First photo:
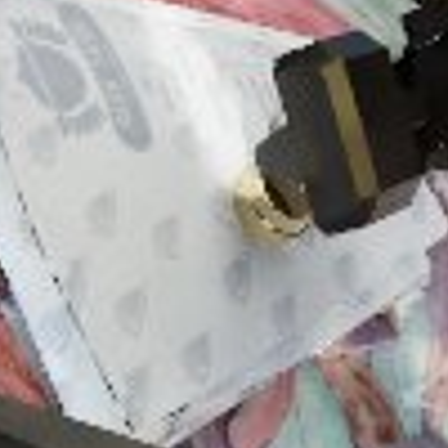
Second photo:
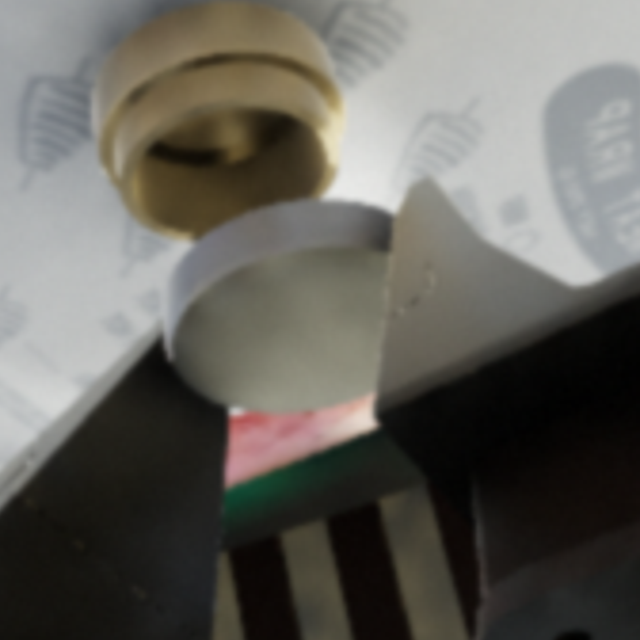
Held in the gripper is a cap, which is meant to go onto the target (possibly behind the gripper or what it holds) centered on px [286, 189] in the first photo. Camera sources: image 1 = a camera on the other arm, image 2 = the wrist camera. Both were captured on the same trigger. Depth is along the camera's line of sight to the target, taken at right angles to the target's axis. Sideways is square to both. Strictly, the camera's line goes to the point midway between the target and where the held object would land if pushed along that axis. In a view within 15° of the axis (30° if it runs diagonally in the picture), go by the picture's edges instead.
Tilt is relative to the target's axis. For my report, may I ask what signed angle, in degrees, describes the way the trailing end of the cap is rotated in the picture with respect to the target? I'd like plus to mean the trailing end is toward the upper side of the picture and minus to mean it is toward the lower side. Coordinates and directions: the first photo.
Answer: -5.9°
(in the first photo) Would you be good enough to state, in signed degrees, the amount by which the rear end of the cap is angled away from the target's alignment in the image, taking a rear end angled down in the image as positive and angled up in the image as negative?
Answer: +5.9°
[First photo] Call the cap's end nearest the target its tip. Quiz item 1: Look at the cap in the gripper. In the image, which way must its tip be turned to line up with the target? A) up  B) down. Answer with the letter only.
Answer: B
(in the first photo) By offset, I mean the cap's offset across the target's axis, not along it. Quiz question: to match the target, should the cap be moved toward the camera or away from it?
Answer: Away from it
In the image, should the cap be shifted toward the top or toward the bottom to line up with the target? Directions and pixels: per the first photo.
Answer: Toward the bottom
